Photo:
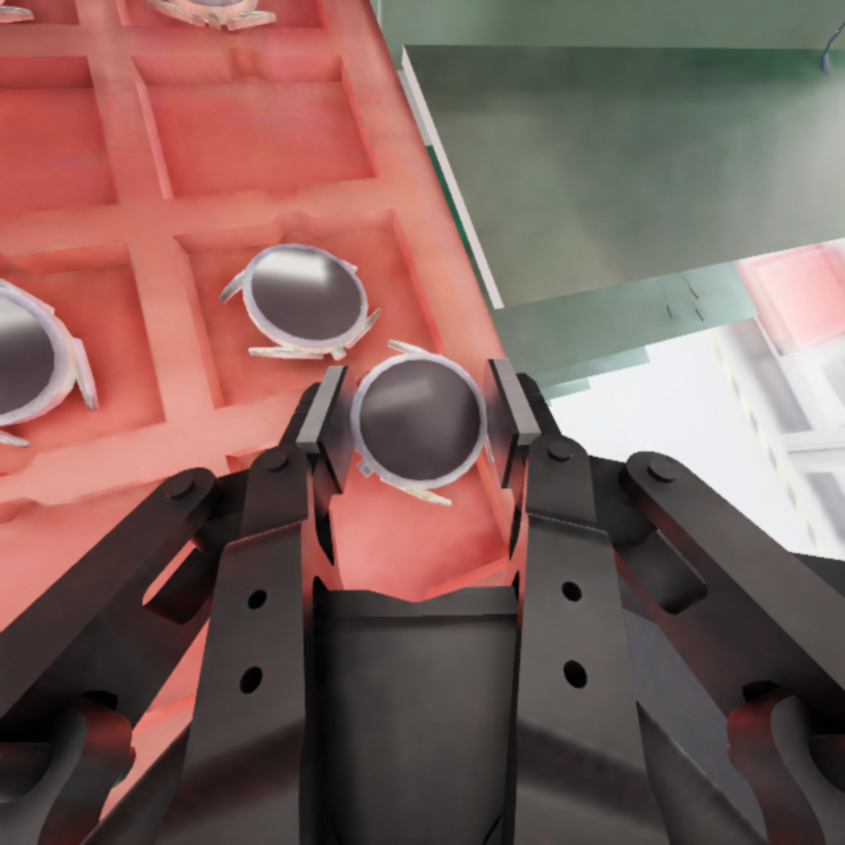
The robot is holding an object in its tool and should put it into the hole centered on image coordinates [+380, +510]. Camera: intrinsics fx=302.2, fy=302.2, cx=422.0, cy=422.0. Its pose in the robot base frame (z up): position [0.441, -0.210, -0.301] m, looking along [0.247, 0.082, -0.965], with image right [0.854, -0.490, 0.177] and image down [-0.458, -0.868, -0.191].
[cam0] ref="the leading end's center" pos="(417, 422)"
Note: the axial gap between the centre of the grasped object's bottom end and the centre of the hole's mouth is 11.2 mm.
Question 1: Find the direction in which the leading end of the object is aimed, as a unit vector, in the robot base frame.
[0.07, 0.05, -1.00]

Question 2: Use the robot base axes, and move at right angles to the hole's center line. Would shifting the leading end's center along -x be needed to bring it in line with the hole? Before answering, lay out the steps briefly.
Move right ≈ -12.1 mm, along [0.87, -0.50, 0.00]
Move down in the image ≈ 31.7 mm, along [-0.50, -0.87, 0.00]
x: -12.1 × 0.87 + 31.7 × -0.5 = -26.4 mm
Answer: yes

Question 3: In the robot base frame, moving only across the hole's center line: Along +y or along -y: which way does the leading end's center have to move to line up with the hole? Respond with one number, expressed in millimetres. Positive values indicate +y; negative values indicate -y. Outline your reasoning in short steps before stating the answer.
Move right ≈ -12.1 mm, along [0.87, -0.50, 0.00]
Move down in the image ≈ 31.7 mm, along [-0.50, -0.87, 0.00]
y: -12.1 × -0.5 + 31.7 × -0.87 = -21.5 mm
Answer: -21.5

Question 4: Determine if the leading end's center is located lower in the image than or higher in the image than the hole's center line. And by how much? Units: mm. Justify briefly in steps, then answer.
Leading end at (417, 422), hole at (380, 510)
Gap along the axis ≈ 11.2 mm
Pushed straight in, it lands at (413, 427)
Its miss has a component of 83.2 px up in the image
Scale that way ≈ 2.63 px/mm
Offset = 83.2 / 2.63 = 31.6 mm
Answer: 31.6 mm higher

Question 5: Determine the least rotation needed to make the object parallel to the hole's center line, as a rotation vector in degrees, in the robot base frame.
[-3, 4, 0]

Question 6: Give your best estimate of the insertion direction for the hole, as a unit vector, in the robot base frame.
[0.00, 0.00, -1.00]
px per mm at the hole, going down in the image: 2.8
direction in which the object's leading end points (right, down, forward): [-0.14, 0.12, 0.98]
